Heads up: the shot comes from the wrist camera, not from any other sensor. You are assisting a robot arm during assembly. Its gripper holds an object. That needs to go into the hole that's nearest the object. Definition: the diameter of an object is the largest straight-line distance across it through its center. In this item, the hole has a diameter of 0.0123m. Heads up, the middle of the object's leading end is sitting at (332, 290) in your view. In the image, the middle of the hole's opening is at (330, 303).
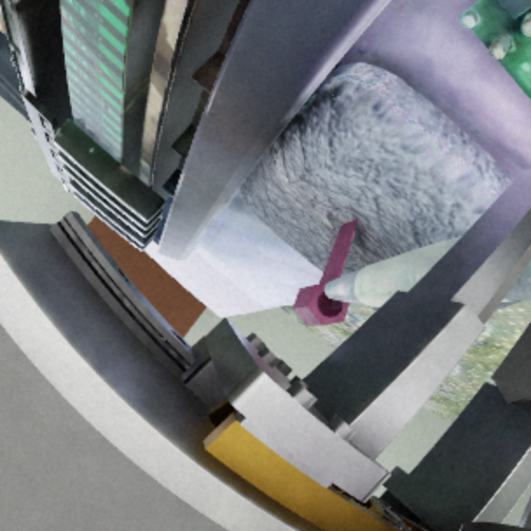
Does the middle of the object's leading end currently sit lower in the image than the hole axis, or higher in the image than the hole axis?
Higher
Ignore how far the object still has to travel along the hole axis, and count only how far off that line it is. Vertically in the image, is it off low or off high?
High
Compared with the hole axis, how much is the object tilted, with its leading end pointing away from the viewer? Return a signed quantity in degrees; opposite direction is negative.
-0.5
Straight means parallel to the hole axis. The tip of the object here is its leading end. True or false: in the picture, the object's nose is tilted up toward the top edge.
True
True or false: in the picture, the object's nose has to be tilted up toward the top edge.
False
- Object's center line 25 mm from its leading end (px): (360, 288)
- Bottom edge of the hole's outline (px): (332, 317)
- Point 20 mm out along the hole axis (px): (351, 300)
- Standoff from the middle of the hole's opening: 1 mm
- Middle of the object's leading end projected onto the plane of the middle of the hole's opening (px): (331, 290)
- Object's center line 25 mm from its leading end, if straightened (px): (359, 284)
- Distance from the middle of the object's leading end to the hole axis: 6 mm
